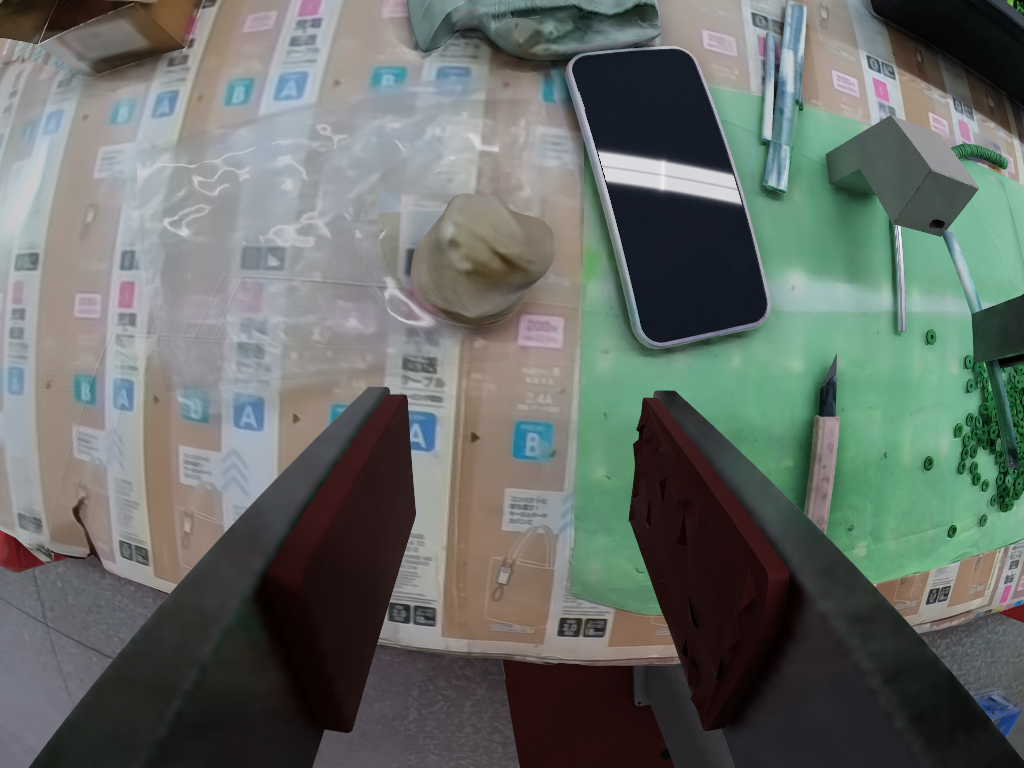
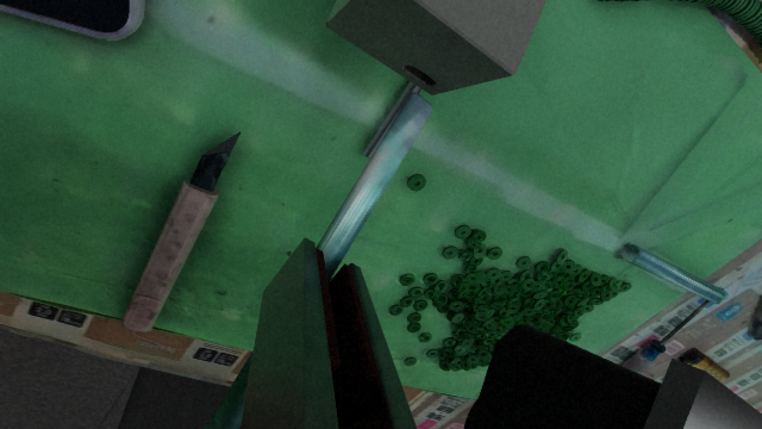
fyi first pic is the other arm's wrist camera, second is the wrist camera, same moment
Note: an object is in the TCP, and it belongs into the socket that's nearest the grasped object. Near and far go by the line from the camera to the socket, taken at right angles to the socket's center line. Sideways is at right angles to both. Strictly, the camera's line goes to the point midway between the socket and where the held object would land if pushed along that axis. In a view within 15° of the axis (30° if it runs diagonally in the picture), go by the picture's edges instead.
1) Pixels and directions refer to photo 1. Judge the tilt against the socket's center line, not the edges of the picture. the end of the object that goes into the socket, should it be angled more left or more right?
left
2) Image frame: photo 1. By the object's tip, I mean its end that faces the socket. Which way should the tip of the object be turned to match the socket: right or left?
Left
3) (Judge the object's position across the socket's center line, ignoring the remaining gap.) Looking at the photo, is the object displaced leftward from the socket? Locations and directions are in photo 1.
No
